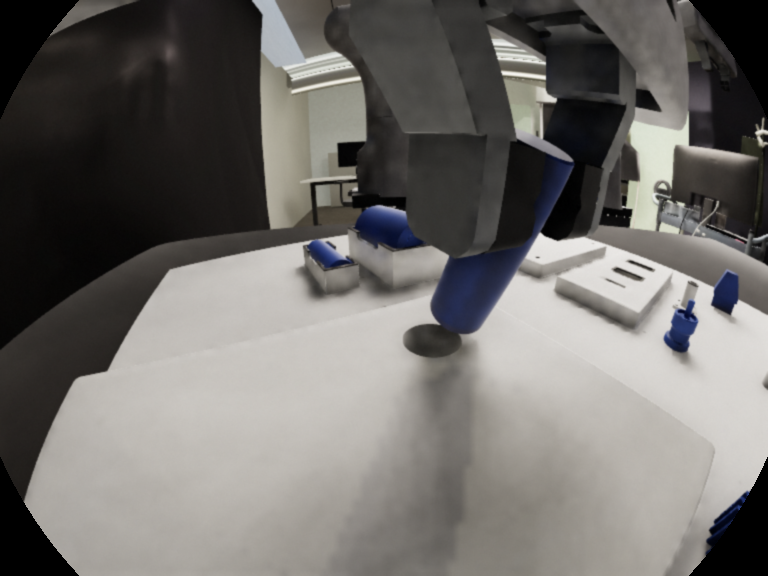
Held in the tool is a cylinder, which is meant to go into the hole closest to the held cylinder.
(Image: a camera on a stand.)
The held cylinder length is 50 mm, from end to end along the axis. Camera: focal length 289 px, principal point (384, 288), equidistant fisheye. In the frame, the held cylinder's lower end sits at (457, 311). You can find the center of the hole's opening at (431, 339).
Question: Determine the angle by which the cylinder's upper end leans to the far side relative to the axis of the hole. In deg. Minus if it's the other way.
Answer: -20

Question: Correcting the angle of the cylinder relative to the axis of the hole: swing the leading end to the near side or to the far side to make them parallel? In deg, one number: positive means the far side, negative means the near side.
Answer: -20

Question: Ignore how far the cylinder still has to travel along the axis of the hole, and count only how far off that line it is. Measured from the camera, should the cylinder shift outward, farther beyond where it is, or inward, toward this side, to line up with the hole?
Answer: Inward

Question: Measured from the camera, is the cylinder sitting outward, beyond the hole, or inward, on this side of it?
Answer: Outward

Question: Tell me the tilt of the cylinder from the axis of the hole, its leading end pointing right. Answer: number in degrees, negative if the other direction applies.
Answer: -15
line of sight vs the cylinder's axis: 45°
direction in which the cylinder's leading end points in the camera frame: [-0.16, 0.68, 0.72]
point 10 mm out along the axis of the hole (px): (433, 307)
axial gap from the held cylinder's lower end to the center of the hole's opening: 7 mm
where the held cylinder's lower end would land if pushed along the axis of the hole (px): (454, 333)
